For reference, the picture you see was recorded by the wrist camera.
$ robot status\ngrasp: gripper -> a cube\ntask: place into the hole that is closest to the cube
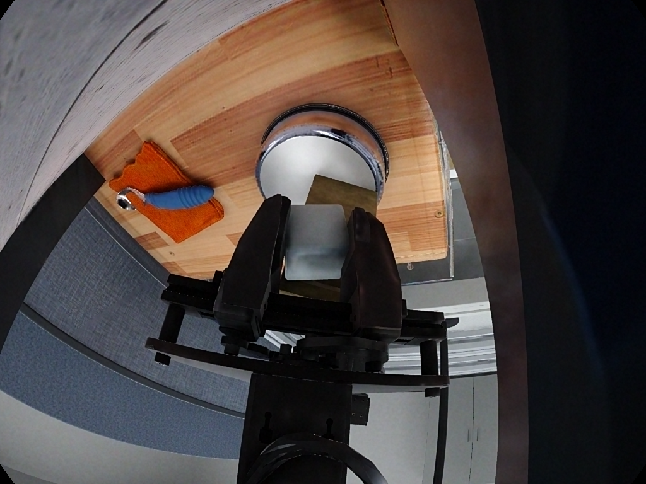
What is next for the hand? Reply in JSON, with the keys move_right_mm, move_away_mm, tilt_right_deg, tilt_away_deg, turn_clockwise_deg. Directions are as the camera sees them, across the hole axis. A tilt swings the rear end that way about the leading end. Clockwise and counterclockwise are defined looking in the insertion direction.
{"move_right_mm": 9.3, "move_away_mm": 4.6, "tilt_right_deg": 5, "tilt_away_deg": 2, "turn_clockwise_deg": 17}
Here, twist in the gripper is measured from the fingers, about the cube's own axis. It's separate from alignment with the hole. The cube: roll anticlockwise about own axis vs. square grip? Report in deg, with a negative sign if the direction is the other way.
11
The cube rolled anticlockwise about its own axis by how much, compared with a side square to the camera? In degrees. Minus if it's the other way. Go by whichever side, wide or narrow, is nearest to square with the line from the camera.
13
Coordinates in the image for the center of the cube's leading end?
(310, 258)
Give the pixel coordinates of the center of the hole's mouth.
(330, 261)
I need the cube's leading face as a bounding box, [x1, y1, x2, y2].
[283, 238, 340, 281]
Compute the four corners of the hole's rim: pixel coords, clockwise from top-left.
(308, 232), (361, 247), (355, 292), (296, 276)
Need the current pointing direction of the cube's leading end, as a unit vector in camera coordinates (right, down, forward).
[-0.13, 0.60, 0.79]
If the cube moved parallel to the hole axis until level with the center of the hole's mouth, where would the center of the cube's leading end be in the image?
(310, 261)
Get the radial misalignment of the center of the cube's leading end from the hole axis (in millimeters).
10.3 mm
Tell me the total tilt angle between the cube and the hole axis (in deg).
5°
